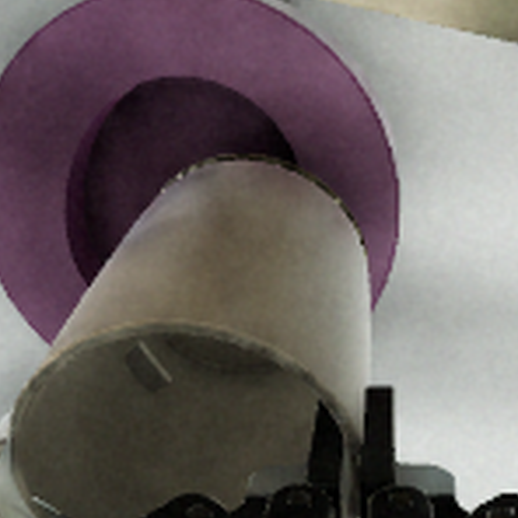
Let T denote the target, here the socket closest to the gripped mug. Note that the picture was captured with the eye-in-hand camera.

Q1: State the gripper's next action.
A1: Swing the gripped mug's back end 5° up in the image, pivoting on its leading end. Shift the gripped mug 23 mm left and 20 mm up in the image. Then push it straight in.

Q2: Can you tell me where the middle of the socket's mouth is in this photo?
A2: (174,207)

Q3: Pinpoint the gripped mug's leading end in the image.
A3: (241,274)

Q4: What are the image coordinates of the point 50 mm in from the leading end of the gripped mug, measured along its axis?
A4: (212,354)

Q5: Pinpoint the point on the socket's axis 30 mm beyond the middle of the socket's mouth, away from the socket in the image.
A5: (149,236)

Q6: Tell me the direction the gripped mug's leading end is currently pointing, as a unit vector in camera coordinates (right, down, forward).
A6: [0.06, -0.21, 0.98]

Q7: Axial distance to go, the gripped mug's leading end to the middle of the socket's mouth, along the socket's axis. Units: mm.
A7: Hard to tell from this far: probably 0 to 28 mm. A closer look would settle it.

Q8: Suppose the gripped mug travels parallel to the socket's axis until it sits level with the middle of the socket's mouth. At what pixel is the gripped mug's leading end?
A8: (244,268)
